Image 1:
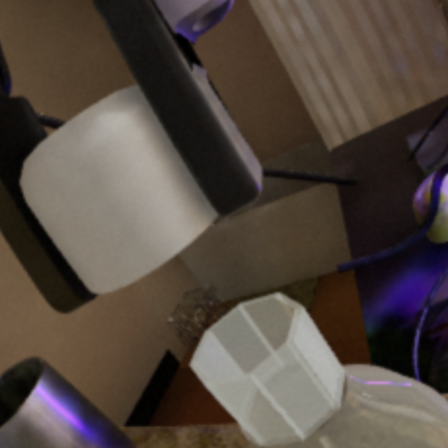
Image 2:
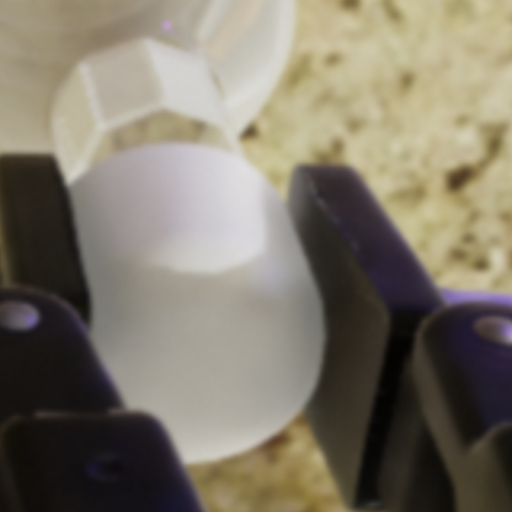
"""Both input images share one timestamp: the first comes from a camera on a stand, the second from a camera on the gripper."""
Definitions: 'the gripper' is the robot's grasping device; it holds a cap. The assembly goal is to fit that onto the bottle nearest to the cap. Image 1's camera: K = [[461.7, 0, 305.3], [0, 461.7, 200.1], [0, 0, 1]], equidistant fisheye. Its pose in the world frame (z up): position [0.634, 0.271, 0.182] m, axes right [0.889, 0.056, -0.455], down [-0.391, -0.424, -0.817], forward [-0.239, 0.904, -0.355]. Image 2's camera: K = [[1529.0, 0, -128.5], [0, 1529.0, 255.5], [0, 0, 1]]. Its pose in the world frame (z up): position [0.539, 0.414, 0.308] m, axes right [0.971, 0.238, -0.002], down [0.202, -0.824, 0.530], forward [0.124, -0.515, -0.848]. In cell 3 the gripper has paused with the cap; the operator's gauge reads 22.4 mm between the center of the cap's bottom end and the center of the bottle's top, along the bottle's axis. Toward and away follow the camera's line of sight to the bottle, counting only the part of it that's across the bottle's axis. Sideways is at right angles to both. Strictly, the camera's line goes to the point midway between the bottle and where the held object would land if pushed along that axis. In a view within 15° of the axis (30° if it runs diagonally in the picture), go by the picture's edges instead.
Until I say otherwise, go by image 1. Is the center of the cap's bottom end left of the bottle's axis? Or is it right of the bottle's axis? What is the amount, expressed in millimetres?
left, 2.2 mm

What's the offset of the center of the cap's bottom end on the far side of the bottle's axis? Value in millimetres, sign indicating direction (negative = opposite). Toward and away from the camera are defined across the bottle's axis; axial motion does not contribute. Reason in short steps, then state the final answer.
Image 1: leading end at (157, 238), bottle at (244, 336)
Image 2: leading end at (163, 254), bottle at (159, 182)
Let g be the gap along the axis, d the offset away from image 1's camera, and s the offset to the right in image 1
s ≈ -2.2 mm
In image 1 it looks 21.3 mm out along the axis: 0.86 g + 0.51 d + 0.01 s = 21.3
In image 2 it looks 7.9 mm out along the axis: 0.51 g - 0.86 d + 0.02 s = 7.9
Solving: g = 22.4 mm, d = 4.0 mm
=> 4.0

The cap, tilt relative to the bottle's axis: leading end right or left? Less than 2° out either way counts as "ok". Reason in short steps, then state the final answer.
Leading end at (157, 238)
20 mm back along its center line: (89, 136)
If it were straight, that would be at (90, 135)
The difference has a component of 1.3 px left
At about 6.29 px/mm, that's 1.3 / 6.29 = 0.2 mm
Its tail end leans asin(0.2 / 20) = 1° that way, so its leading end points right
=> ok

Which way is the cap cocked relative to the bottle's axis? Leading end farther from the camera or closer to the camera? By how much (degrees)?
closer, 1°

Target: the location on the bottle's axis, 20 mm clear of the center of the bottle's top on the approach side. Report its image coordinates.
(180, 248)

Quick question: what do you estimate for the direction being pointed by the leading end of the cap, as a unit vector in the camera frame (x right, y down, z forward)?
[0.47, 0.81, 0.34]

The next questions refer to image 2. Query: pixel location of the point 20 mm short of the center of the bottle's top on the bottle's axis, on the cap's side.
(187, 267)

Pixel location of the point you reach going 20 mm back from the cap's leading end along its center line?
(192, 357)

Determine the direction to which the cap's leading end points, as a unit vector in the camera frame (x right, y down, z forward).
[0.02, -0.52, 0.85]

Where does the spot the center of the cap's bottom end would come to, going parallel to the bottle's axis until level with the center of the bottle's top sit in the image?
(134, 159)

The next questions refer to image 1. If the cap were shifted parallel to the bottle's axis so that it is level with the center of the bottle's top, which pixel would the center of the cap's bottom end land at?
(227, 334)
